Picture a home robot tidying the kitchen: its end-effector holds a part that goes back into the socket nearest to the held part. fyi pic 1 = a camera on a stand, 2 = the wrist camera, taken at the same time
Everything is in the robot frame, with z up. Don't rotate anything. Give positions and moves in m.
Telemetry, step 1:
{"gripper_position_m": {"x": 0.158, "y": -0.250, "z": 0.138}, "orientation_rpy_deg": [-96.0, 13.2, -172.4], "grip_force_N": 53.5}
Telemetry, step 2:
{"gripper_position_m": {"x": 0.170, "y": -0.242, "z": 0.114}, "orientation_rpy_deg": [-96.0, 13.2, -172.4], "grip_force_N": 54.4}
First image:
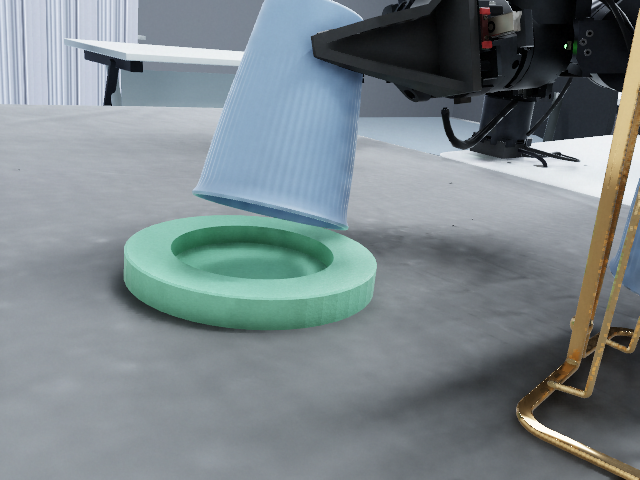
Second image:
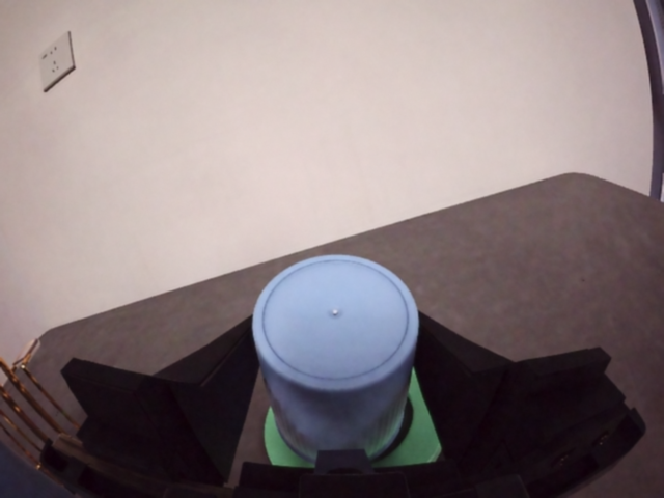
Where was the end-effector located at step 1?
{"x": 0.158, "y": -0.250, "z": 0.138}
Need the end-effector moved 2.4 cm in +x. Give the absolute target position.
{"x": 0.194, "y": -0.242, "z": 0.114}
